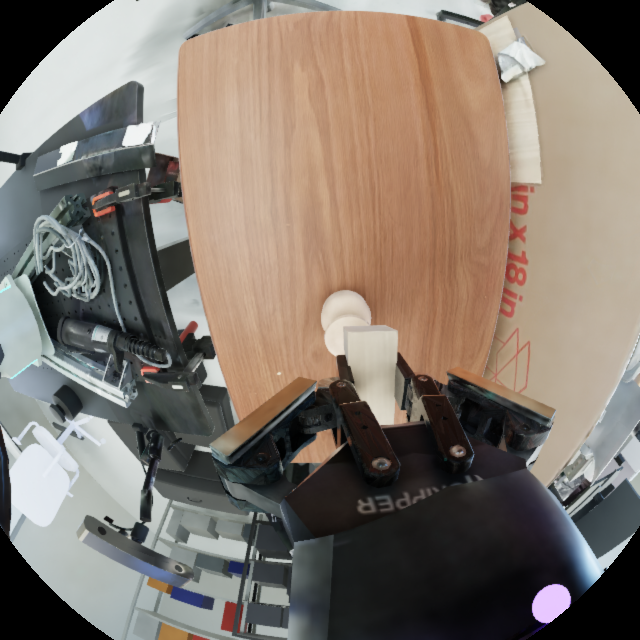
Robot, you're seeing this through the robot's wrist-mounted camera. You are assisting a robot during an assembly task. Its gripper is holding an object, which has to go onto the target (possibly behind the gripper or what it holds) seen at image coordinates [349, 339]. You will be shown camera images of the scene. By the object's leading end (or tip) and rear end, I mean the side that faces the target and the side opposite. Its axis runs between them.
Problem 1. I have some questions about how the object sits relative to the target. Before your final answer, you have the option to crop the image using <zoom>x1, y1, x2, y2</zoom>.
<zoom>260, 280, 430, 450</zoom>
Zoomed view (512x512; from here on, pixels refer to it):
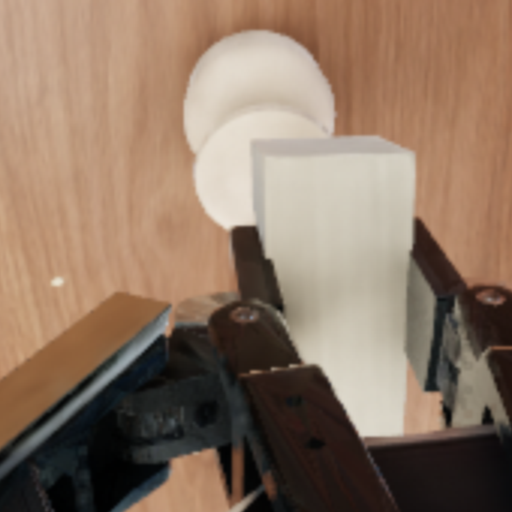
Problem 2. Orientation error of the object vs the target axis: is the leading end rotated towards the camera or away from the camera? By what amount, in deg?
Away, 19°
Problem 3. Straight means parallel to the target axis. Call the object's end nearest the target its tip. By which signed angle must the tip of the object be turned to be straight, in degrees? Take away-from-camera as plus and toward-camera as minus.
-19°
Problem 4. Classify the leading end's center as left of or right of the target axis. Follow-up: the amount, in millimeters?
Right, 7.7 mm
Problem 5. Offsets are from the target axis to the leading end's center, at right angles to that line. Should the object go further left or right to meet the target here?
left
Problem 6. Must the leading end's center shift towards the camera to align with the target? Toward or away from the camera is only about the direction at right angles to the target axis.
Yes
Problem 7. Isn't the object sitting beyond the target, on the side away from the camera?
Yes
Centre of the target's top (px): (268, 178)
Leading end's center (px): (315, 267)
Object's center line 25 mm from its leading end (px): (334, 303)
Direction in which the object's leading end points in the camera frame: [0.01, -0.10, 0.99]
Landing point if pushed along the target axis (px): (297, 181)
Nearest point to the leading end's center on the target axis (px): (280, 264)
